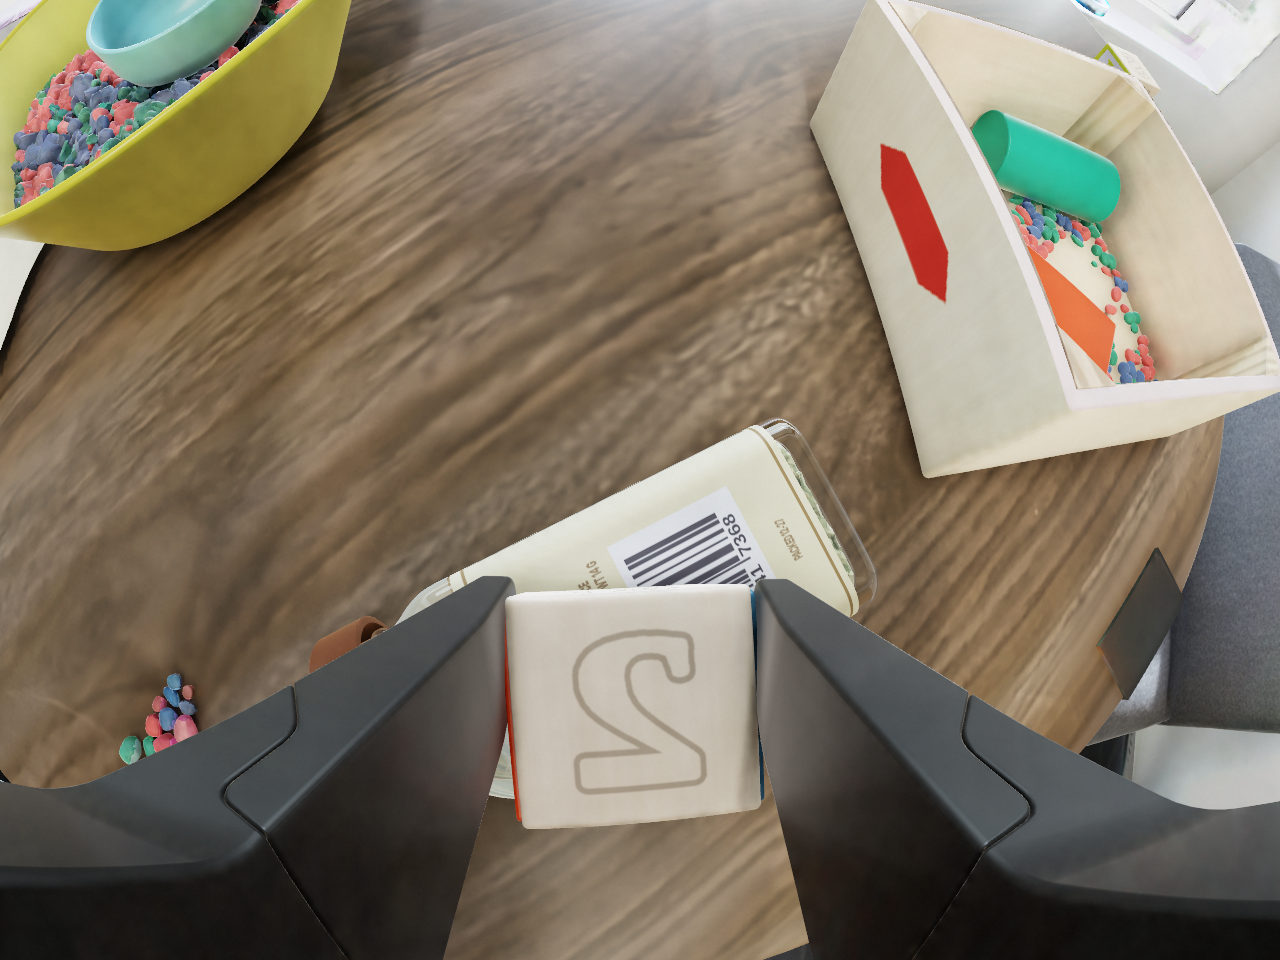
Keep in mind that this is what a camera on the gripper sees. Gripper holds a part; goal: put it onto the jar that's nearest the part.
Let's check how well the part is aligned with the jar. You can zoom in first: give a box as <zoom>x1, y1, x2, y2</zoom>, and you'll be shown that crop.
<zoom>230, 180, 1010, 960</zoom>
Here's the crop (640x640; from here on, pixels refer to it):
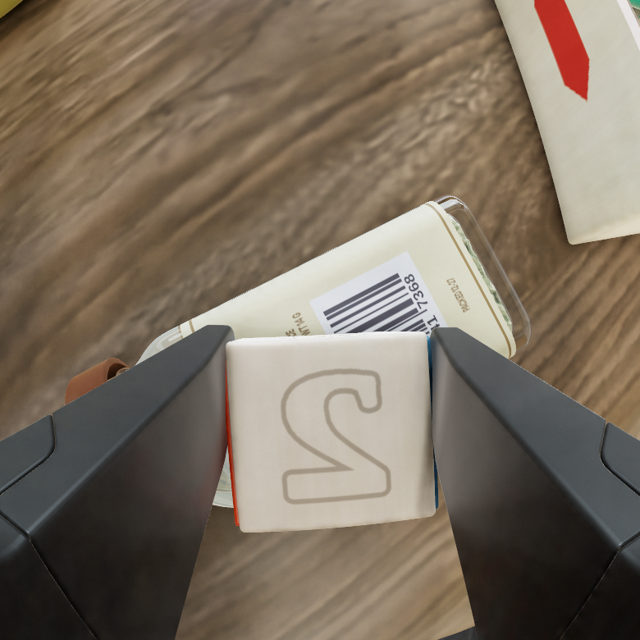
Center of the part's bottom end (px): [317, 407]
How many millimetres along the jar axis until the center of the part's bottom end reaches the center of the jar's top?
Unclear from nearly end-on: about 0 to 5 mm. A side view would settle it.
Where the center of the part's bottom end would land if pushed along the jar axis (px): [316, 406]
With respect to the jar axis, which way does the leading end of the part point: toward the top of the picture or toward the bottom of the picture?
Up
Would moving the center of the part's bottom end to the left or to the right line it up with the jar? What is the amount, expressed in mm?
1.2 mm right
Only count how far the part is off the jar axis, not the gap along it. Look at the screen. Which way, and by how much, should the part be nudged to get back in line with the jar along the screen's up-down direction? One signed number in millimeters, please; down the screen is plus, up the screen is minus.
-9.9 mm
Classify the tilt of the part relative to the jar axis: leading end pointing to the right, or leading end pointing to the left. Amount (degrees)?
0°
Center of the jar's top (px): [322, 359]
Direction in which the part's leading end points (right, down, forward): [-0.10, 0.17, 0.98]
